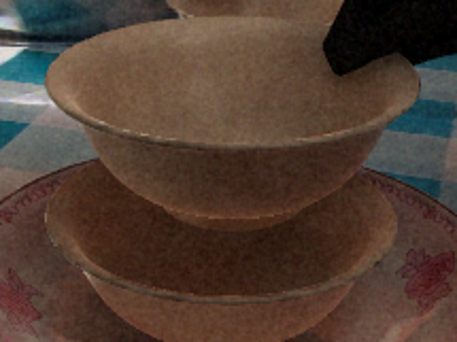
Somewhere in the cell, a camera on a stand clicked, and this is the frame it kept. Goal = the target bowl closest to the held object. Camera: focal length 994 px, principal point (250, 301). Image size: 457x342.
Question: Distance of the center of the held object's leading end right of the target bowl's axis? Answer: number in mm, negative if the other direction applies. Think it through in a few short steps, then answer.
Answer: Bottom at (232, 196), target bowl at (224, 208)
Gap along the axis ≈ 2.9 mm
Pushed straight in, it lands at (232, 204)
Its miss has a component of 8.4 px right
Scale that way ≈ 3.01 px/mm
Offset = 8.4 / 3.01 = 2.8 mm
Final answer: 2.8
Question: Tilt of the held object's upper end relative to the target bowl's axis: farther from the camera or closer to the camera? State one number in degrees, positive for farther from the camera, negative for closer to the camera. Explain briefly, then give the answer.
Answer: Bottom at (232, 196)
30 mm back along its center line: (233, 111)
If it were straight, that would be at (235, 111)
The difference has a component of 0.0 px farther from the camera
At about 1.19 px/mm, that's 0.0 / 1.19 = 0.0 mm
Its upper end leans asin(0.0 / 30) = 0° that way
Final answer: 0
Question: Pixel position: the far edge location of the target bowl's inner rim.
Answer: (226, 143)
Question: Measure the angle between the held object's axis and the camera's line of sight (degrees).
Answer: 63°
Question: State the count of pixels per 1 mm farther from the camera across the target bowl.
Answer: 1.4
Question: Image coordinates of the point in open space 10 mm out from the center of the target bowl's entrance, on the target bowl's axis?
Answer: (224, 181)
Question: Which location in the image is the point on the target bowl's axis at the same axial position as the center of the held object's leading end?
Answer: (224, 201)
